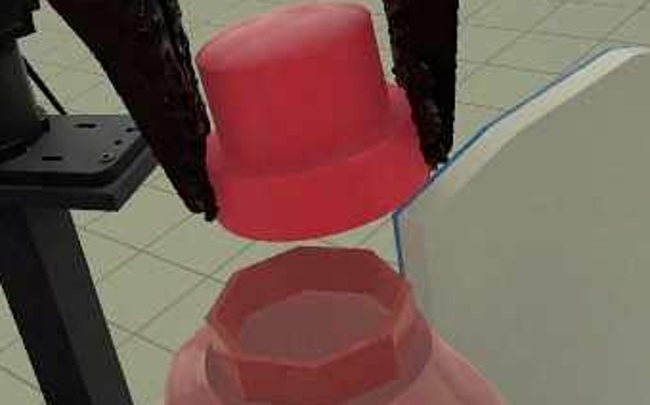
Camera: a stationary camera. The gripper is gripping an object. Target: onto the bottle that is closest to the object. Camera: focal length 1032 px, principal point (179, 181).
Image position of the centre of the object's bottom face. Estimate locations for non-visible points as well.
(320, 182)
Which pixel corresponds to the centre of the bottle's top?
(306, 301)
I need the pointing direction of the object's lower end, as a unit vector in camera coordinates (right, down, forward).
[0.29, 0.87, 0.40]
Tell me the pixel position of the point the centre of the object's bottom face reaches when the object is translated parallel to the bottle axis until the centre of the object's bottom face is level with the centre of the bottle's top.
(326, 213)
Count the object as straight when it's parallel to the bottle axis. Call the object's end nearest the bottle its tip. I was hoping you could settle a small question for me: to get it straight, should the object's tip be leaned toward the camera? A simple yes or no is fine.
No
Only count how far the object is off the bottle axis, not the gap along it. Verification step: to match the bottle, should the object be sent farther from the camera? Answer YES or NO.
NO
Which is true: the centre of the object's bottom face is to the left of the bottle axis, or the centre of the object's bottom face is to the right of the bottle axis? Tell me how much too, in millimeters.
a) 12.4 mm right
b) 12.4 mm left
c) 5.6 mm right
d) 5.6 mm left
c
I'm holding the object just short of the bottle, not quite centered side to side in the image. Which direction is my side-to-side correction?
Leftward.
